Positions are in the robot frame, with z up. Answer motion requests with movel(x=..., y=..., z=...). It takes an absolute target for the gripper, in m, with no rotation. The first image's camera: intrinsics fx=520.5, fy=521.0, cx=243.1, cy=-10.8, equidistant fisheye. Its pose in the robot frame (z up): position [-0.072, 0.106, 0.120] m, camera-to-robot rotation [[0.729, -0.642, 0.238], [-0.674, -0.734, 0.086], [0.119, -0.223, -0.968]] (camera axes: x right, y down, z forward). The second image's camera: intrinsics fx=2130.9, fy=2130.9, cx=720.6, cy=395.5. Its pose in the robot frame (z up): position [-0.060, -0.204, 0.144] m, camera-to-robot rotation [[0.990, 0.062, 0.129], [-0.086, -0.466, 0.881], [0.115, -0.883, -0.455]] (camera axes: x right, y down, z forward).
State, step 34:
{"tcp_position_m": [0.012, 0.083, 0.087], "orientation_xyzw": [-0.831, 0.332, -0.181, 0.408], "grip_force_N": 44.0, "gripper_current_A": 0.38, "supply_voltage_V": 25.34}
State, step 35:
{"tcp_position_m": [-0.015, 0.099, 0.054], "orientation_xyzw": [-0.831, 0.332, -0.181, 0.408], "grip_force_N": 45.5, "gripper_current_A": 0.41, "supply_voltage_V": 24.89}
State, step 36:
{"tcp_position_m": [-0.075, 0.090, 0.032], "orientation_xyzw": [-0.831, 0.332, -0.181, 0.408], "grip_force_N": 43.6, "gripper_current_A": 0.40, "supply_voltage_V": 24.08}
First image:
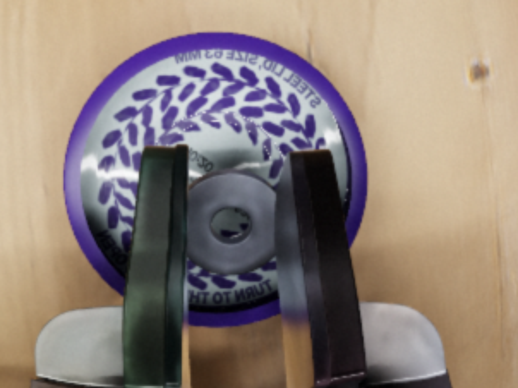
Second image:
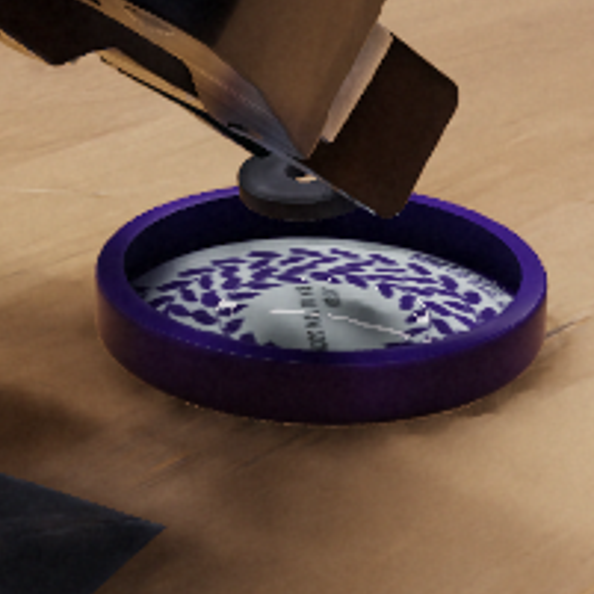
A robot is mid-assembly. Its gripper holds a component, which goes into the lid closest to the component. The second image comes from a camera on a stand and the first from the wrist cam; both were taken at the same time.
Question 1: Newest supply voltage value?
24.08 V
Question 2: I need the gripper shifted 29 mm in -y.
movel(x=-0.075, y=0.061, z=0.032)
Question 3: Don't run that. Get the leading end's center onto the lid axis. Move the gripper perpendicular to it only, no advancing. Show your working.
Now at [-0.075, 0.090, 0.032]
Move by [0.002, 0.004, 0.000]
x: -0.075 + 0.002 = -0.073
y: 0.090 + 0.004 = 0.094
z: 0.032 + 0.000 = 0.032
Final answer: movel(x=-0.073, y=0.094, z=0.032)
